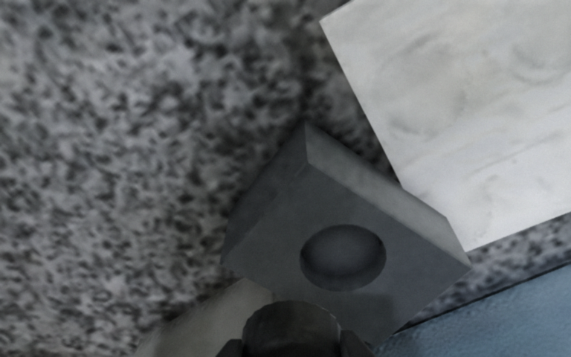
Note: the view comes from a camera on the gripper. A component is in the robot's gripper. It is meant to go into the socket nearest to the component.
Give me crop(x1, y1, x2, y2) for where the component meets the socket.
crop(180, 67, 470, 357)
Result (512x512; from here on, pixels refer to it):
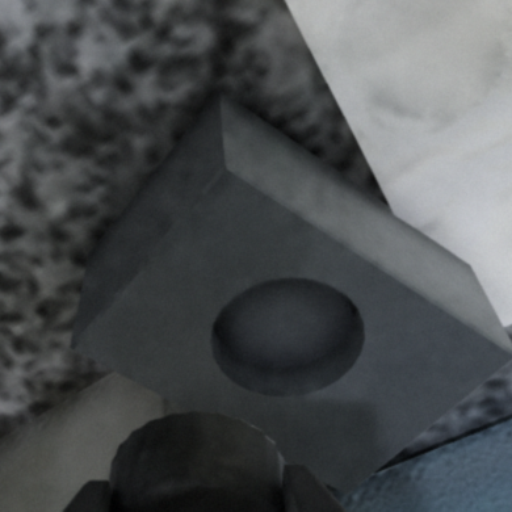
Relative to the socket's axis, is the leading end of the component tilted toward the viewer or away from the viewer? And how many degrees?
1.2 degrees away
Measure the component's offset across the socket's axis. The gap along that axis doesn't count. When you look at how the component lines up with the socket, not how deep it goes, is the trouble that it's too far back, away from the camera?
No
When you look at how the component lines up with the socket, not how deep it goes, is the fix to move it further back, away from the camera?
Yes
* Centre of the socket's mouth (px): (287, 340)
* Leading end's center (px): (197, 472)
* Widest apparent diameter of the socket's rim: 155 px
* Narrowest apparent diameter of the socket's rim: 118 px
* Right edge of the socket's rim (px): (365, 334)
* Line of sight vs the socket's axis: 40.8 degrees
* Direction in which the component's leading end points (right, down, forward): [0.01, -0.48, 0.88]
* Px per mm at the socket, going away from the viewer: 4.3
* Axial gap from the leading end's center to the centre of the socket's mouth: 29.7 mm
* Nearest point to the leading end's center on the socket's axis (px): (309, 473)
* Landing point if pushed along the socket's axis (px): (196, 339)
